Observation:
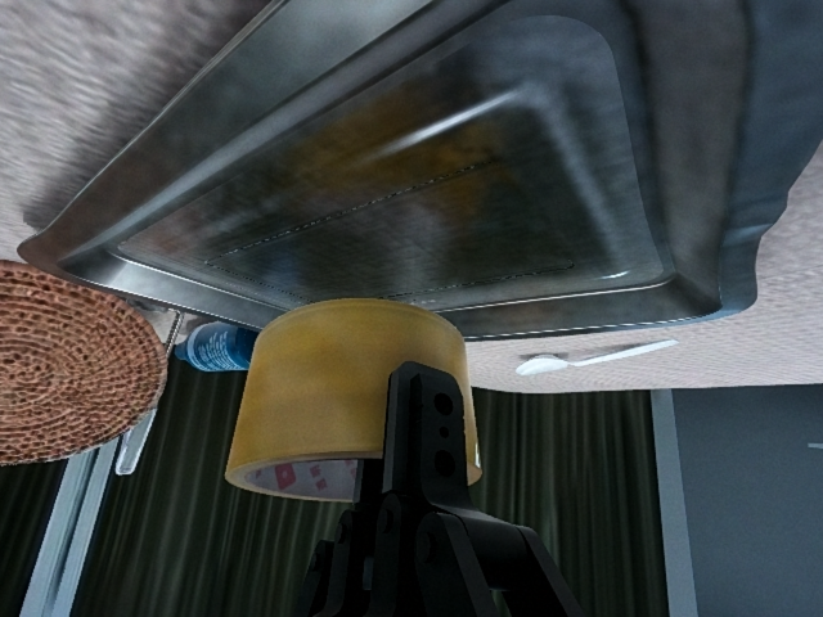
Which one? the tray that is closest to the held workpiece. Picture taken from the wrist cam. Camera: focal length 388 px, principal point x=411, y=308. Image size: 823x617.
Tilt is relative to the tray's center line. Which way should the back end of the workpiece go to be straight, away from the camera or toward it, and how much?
Away from the camera, 19 degrees.
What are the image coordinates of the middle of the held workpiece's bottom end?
x=361, y=358
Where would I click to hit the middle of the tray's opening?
x=368, y=292
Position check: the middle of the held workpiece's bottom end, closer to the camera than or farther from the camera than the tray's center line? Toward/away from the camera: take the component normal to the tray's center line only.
Farther
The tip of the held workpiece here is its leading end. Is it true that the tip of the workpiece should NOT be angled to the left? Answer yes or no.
yes
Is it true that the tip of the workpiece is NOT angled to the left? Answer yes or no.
no
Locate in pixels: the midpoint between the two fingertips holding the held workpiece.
x=410, y=402
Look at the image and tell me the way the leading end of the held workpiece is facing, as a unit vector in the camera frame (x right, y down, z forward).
[-0.03, -0.82, 0.57]
